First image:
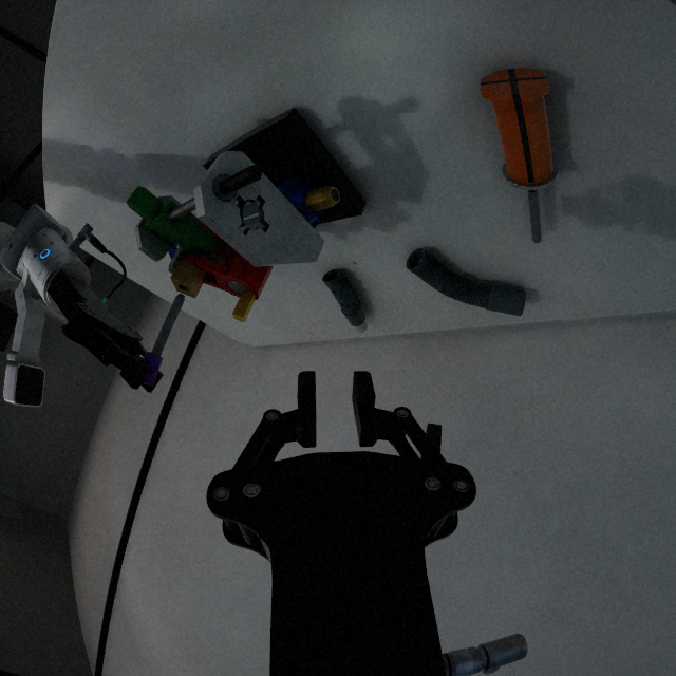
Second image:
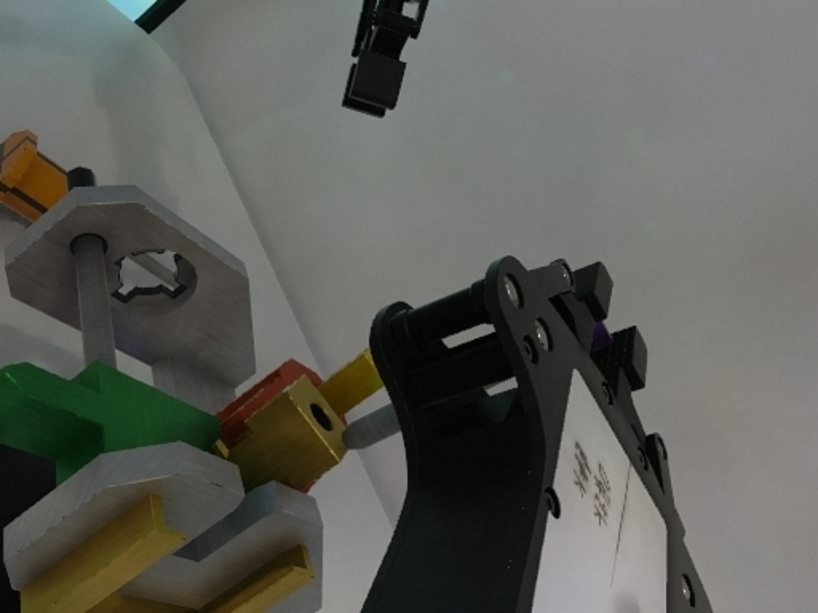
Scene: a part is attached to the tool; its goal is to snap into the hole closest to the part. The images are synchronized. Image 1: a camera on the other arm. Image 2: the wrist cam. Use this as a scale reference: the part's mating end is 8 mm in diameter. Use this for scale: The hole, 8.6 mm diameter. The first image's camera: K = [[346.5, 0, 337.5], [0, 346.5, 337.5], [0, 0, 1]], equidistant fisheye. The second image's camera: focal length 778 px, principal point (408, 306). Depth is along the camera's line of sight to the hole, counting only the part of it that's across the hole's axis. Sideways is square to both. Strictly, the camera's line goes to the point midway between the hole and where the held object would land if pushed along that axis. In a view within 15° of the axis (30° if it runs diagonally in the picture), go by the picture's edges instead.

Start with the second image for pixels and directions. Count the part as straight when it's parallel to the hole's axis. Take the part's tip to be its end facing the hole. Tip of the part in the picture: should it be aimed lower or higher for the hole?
lower
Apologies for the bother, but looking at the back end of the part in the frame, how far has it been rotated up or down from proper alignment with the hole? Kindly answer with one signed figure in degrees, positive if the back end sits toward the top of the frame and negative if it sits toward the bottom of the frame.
-9°
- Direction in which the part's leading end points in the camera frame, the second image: [-0.86, 0.45, 0.23]
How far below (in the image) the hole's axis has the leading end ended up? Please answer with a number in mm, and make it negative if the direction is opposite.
+9.3
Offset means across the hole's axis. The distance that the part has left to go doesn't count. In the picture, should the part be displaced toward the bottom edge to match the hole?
No
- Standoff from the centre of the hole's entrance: 1.9 mm
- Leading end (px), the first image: (182, 294)
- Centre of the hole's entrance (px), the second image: (322, 416)
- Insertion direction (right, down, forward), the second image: [-0.79, 0.58, 0.21]
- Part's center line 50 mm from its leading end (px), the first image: (156, 352)
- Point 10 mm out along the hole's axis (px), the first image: (177, 299)
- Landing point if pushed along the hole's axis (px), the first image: (183, 292)
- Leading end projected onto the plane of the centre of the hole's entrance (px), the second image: (340, 445)
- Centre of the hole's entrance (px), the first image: (183, 288)
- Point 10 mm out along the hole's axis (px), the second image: (349, 396)
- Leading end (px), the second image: (345, 441)
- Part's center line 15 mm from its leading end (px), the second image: (392, 418)
